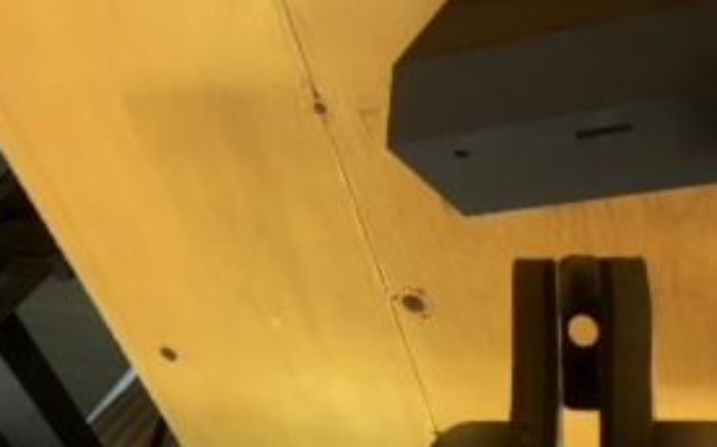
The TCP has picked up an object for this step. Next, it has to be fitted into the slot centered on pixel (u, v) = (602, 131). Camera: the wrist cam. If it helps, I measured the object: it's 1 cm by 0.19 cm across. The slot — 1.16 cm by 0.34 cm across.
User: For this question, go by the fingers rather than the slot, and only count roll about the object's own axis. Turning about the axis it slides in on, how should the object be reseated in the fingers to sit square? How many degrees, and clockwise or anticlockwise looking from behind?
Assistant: 10 degrees anticlockwise

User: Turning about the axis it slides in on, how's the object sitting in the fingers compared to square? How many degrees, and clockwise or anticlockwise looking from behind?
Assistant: 10 degrees clockwise

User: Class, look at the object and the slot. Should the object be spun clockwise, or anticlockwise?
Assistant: anticlockwise

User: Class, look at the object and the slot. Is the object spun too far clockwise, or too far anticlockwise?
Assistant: clockwise

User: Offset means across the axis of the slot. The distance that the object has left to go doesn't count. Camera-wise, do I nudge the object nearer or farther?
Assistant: farther

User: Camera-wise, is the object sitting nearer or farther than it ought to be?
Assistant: nearer

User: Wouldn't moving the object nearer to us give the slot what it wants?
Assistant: No

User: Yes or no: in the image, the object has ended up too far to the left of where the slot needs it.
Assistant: Yes

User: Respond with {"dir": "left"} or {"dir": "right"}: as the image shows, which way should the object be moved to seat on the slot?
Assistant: {"dir": "right"}

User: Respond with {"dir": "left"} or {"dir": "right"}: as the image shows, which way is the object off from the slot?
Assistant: {"dir": "left"}
